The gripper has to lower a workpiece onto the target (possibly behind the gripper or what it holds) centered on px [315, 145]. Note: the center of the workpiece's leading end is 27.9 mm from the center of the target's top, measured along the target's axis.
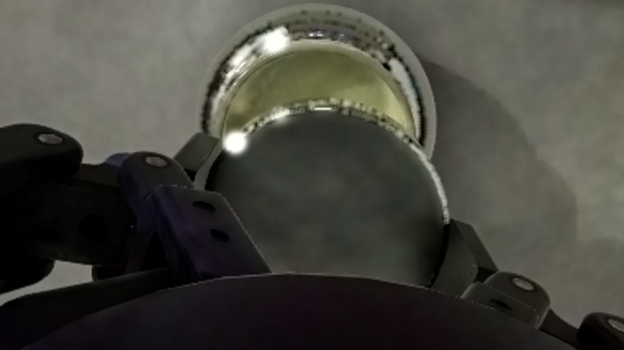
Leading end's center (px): (323, 215)
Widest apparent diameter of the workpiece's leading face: 238 px
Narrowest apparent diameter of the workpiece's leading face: 225 px
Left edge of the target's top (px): (212, 145)
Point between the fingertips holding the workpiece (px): (325, 204)
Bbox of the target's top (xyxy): [212, 42, 416, 241]
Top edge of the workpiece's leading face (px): (323, 96)
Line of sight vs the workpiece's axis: 18 degrees
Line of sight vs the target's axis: 13 degrees
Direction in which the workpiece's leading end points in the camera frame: [0.00, -0.25, 0.97]
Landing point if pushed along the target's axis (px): (323, 185)
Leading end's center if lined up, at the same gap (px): (314, 169)
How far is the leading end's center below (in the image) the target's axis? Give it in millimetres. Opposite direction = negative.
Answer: 12.7
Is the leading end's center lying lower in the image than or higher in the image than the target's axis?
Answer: Lower
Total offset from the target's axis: 12.9 mm
